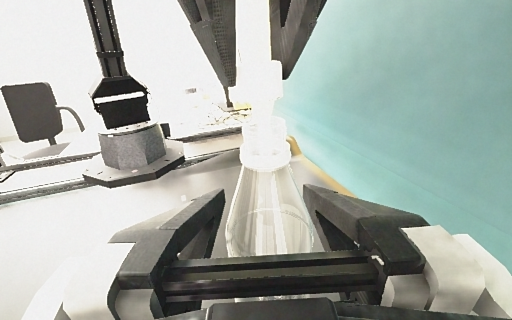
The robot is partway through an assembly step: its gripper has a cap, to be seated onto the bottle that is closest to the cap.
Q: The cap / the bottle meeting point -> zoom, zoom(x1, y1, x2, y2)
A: zoom(220, 40, 330, 150)
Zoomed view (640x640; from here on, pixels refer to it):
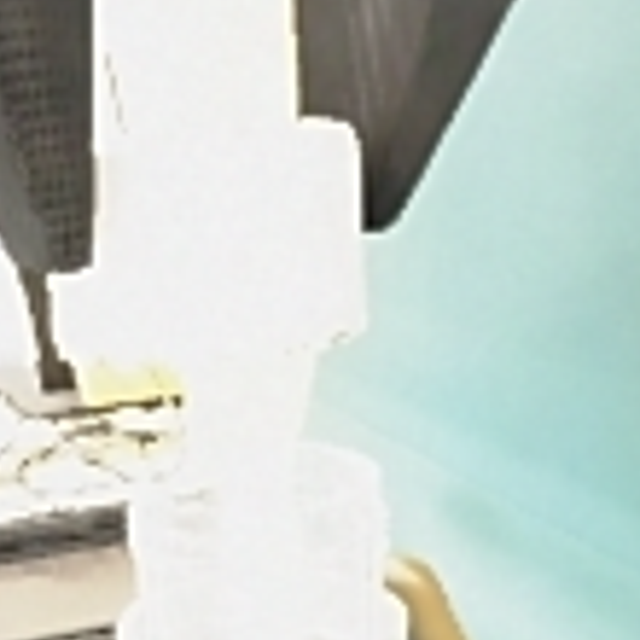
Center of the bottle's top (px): (255, 475)
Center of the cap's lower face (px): (210, 335)
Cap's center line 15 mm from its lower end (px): (198, 173)
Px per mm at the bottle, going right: 9.9
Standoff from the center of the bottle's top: 1.36 cm
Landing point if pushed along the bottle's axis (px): (218, 470)
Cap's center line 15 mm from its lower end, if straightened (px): (201, 173)

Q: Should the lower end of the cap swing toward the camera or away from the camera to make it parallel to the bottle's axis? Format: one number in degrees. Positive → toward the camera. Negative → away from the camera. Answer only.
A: -1
